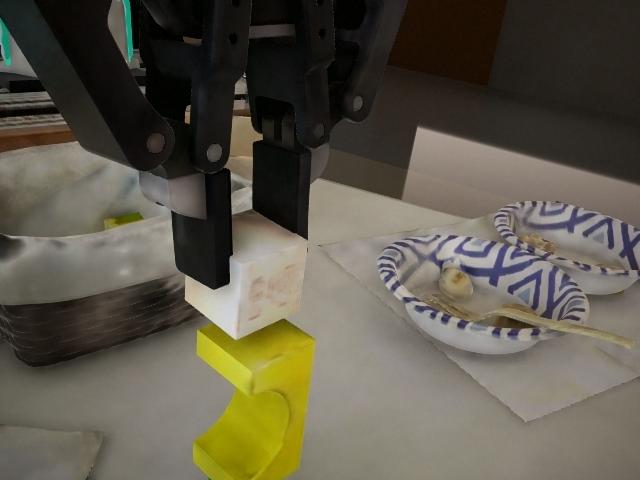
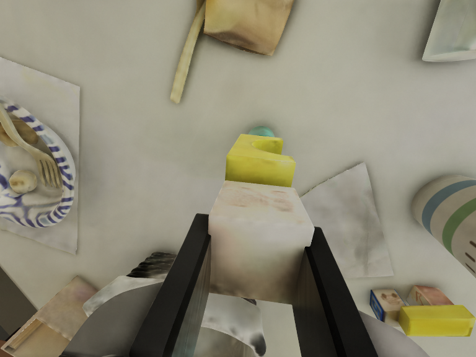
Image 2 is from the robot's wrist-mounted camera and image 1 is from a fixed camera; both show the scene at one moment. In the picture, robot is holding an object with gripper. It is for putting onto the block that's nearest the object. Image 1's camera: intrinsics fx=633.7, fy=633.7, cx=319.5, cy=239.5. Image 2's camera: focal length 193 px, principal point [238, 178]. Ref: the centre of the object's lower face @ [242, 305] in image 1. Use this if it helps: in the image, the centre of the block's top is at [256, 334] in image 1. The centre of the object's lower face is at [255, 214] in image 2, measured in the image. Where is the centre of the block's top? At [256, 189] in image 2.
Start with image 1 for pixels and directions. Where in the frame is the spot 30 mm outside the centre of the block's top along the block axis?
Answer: [263, 257]
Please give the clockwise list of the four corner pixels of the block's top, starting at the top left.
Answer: [196, 329], [261, 302], [317, 339], [251, 372]
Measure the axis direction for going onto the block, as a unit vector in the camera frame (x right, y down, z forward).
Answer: [-0.11, 0.90, 0.43]
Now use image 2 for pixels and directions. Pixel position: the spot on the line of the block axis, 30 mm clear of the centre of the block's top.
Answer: [254, 231]
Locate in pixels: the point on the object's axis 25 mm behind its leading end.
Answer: [255, 255]
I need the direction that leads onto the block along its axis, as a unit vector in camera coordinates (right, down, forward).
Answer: [0.11, -0.36, 0.92]
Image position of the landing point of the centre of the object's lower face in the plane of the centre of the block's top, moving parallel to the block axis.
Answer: [255, 205]
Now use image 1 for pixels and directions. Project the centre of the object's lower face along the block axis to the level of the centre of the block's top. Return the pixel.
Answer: [240, 324]
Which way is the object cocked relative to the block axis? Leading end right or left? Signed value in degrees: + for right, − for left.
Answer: -1
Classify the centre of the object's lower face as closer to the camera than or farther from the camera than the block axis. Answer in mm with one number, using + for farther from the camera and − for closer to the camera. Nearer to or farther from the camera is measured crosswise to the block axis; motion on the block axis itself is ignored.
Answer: 5.5
